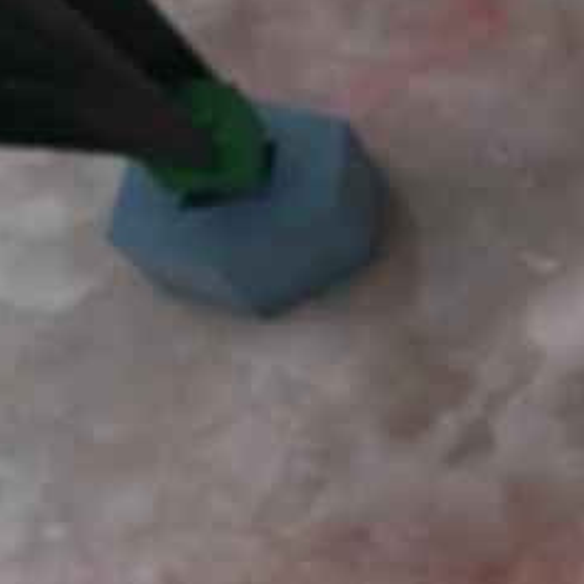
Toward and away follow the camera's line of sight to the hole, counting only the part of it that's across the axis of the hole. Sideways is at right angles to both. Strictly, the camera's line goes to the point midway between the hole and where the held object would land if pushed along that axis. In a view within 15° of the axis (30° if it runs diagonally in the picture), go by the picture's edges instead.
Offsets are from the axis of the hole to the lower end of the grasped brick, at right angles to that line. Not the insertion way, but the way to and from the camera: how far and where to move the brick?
4 mm farther from the camera
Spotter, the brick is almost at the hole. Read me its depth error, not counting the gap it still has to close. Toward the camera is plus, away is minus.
+4 mm
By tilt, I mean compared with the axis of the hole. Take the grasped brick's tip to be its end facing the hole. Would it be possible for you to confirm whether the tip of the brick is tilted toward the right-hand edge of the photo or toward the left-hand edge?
It is tilted toward the left-hand edge.
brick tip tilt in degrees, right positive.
-3
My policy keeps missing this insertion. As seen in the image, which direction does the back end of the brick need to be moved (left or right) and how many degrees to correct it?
Left, 3 degrees
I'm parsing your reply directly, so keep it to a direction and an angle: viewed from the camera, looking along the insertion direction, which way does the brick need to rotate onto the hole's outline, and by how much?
clockwise 4°
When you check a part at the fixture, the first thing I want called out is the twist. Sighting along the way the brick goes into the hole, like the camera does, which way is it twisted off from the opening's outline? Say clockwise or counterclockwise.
counterclockwise
